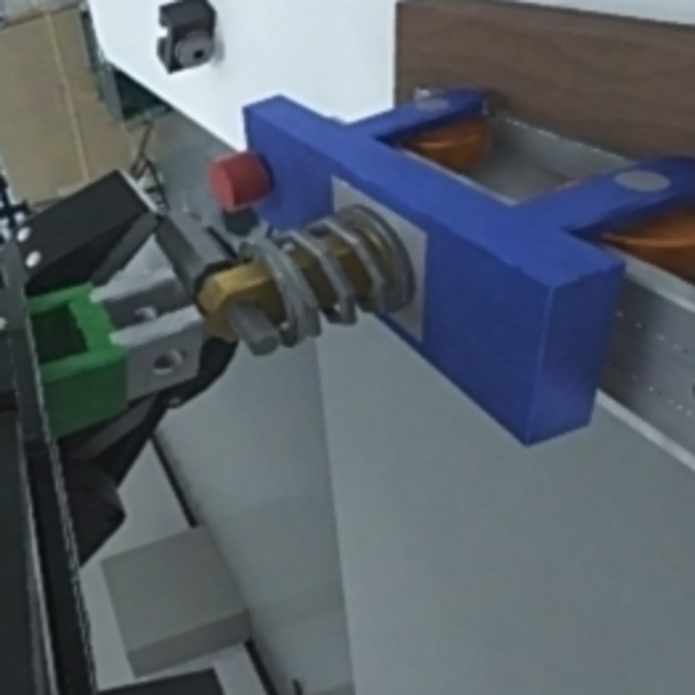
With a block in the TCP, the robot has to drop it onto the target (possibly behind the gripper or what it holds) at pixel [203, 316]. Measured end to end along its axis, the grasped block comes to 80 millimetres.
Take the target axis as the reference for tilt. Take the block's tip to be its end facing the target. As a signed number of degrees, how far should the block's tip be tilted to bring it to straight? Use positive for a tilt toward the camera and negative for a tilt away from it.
+7°
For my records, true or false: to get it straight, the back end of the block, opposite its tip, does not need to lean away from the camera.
False
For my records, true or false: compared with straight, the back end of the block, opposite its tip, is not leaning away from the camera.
True
